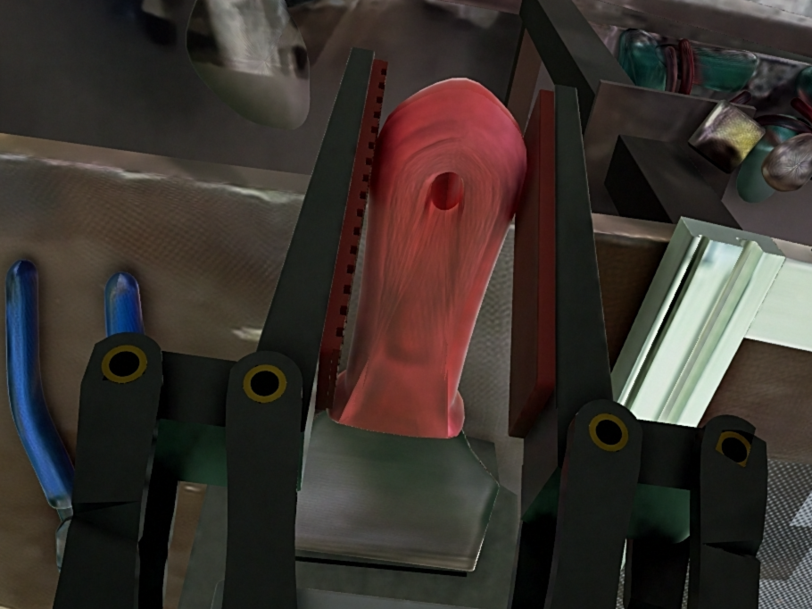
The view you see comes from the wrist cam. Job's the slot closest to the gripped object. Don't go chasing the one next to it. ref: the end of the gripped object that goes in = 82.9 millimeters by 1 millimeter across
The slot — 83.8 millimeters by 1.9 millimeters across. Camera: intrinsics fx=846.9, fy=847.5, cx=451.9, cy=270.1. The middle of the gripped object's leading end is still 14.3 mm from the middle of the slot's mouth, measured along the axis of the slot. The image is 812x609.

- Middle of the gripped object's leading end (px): (362, 556)
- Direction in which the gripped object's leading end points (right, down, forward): [-0.17, 0.67, 0.72]
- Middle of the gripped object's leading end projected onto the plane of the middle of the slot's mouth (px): (359, 572)

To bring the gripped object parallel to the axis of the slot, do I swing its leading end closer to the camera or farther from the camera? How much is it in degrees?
Farther, 1°

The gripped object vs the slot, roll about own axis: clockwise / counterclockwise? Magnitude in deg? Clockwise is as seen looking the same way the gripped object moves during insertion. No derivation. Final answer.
Clockwise, 2°

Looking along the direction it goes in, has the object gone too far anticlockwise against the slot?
No

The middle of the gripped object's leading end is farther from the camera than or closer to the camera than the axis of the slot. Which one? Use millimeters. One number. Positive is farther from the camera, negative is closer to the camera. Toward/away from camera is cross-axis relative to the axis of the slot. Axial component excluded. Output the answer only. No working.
-3

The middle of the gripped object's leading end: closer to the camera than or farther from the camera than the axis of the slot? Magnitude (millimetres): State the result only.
Closer, 3 mm
